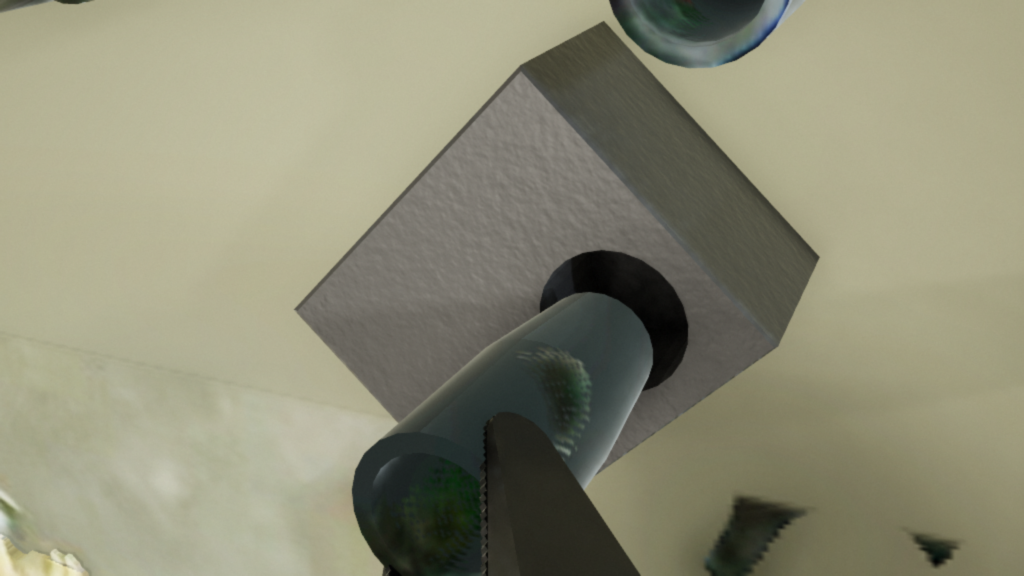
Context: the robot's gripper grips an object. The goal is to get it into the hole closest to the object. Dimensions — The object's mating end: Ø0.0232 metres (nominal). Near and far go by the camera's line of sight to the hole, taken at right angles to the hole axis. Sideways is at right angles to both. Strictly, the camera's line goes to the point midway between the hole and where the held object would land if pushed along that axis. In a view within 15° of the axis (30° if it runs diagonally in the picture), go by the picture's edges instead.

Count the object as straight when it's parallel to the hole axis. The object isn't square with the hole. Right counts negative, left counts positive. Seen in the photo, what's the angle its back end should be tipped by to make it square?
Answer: -2°

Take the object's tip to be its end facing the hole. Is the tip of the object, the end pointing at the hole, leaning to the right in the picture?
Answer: Yes

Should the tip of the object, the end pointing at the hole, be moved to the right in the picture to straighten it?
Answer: No

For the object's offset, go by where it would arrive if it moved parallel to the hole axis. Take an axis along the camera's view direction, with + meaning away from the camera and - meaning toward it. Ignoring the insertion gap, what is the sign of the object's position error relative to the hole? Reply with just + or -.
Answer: +

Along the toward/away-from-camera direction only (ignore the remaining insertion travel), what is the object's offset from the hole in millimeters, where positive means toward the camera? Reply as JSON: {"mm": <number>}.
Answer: {"mm": -3.3}

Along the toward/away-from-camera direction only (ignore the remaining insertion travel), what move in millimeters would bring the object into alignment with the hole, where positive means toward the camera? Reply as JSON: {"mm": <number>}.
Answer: {"mm": 3.3}
